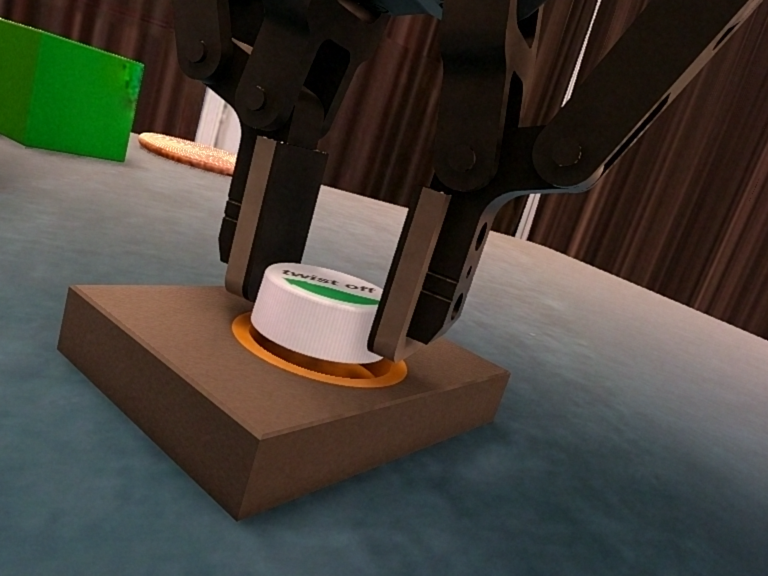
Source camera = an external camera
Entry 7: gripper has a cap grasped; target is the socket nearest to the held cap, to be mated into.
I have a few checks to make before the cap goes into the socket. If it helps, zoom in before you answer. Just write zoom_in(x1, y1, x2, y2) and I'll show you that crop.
zoom_in(160, 180, 480, 500)
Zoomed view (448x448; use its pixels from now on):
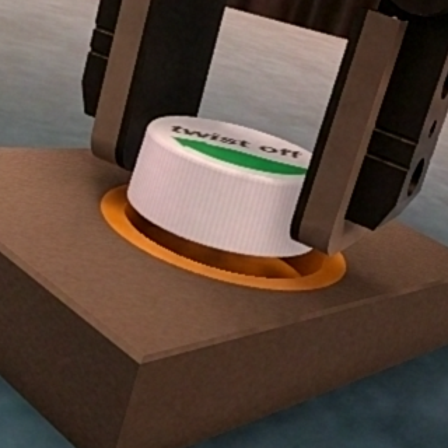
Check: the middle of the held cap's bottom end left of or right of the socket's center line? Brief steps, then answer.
Leading end at (223, 214), socket at (226, 230)
Gap along the axis ≈ 3.2 mm
Pushed straight in, it lands at (218, 231)
Its miss has a component of 7.0 px left
Scale that way ≈ 5.83 px/mm
Offset = 7.0 / 5.83 = 1.2 mm
Answer: left
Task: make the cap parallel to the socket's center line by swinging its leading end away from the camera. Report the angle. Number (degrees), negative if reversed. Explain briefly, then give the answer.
If it were straight, the cap would be seen about 72° from end-on
It's seen about 71° from end-on
Its tail end leans 72 - 71 = 1° toward the camera, so its leading end points away from the camera
Answer: -1
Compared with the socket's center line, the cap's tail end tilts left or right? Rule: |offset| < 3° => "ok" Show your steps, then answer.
Leading end at (223, 214)
10 mm back along its center line: (239, 159)
If it were straight, that would be at (240, 160)
The difference has a component of 0.7 px left
At about 5.99 px/mm, that's 0.7 / 5.99 = 0.1 mm
Its tail end leans asin(0.1 / 10) = 1° that way, so its leading end points right
Answer: ok
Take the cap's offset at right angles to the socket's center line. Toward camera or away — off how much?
1.7 mm toward the camera.
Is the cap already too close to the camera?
Yes
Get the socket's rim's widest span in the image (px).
208
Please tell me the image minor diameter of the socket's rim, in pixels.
70
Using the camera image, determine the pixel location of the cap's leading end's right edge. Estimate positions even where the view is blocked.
(316, 240)
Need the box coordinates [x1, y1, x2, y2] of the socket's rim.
[124, 190, 324, 278]
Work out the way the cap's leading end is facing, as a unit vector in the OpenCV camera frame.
[-0.28, 0.93, 0.22]
